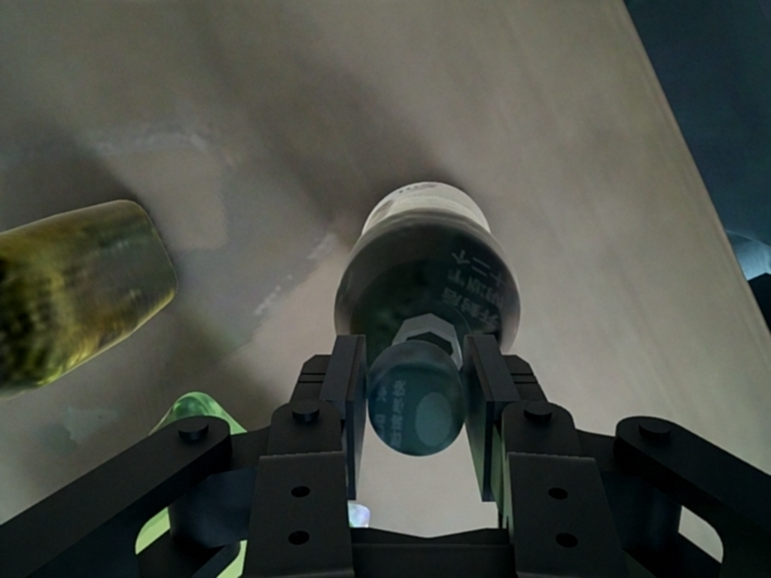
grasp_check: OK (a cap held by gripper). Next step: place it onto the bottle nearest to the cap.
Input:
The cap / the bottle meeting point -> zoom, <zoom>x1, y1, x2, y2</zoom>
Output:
<zoom>300, 260, 500, 460</zoom>
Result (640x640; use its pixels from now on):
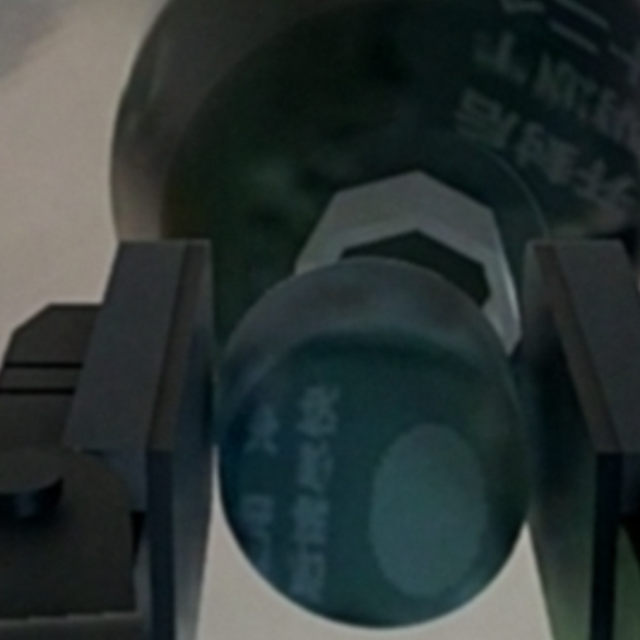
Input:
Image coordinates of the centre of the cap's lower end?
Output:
(366, 402)
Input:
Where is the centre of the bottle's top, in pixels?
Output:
(405, 321)
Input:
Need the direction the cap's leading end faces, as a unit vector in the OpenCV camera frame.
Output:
[0.00, -0.26, 0.97]
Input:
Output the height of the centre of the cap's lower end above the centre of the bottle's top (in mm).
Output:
17.7
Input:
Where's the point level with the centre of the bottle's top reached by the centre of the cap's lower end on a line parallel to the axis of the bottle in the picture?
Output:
(369, 320)
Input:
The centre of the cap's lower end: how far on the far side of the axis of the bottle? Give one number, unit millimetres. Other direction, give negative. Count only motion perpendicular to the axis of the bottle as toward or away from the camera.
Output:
0.0
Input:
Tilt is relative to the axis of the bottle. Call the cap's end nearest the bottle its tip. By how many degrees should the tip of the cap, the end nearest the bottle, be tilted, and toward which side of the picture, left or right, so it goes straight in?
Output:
3° to the right
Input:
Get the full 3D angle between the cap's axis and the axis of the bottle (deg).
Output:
3
